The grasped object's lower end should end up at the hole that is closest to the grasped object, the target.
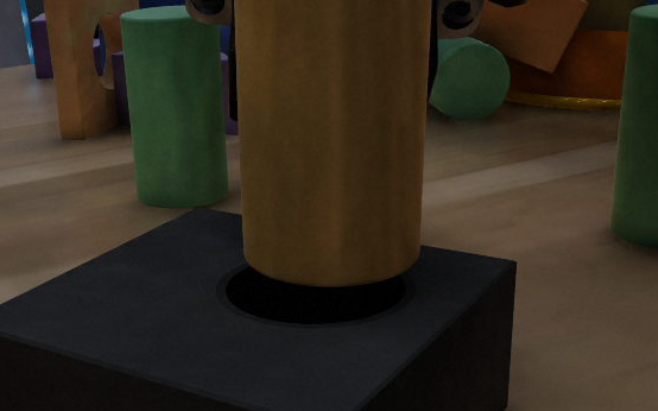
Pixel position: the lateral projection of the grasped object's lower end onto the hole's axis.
(314, 258)

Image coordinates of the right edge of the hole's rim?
(405, 285)

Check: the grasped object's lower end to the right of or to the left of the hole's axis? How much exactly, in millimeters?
right, 3.5 mm

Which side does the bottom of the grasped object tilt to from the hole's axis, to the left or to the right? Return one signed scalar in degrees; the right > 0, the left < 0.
0

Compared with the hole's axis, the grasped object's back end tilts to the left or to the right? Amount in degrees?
0 degrees

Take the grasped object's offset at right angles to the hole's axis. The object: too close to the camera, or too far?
Too far

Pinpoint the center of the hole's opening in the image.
(314, 286)

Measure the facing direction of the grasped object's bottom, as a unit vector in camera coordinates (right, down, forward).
[0.05, 0.92, 0.40]

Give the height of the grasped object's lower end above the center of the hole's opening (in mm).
6.6 mm

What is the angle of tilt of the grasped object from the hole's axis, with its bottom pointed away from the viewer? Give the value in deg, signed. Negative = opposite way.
1

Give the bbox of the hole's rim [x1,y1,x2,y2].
[225, 254, 405, 323]
